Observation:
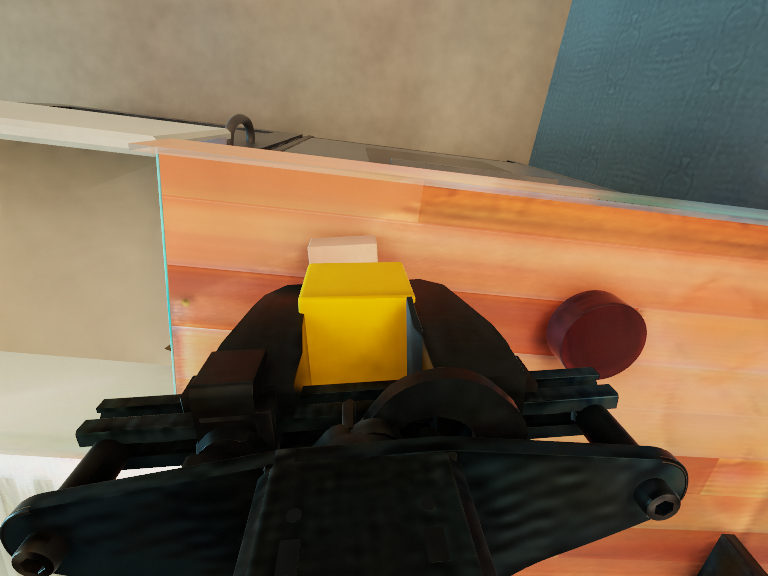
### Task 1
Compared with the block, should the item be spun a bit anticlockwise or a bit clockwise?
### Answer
anticlockwise

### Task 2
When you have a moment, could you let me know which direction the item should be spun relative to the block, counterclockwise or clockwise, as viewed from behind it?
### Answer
Counterclockwise

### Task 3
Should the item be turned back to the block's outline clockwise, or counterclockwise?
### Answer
counterclockwise

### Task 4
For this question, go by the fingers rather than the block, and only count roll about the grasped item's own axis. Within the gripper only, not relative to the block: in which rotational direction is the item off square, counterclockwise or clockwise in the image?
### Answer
Clockwise

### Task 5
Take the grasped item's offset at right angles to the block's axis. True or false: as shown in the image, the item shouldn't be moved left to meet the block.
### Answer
False

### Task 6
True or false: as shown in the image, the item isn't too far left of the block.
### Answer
True

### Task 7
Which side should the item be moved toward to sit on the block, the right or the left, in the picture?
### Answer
left

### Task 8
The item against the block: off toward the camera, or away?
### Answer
toward the camera
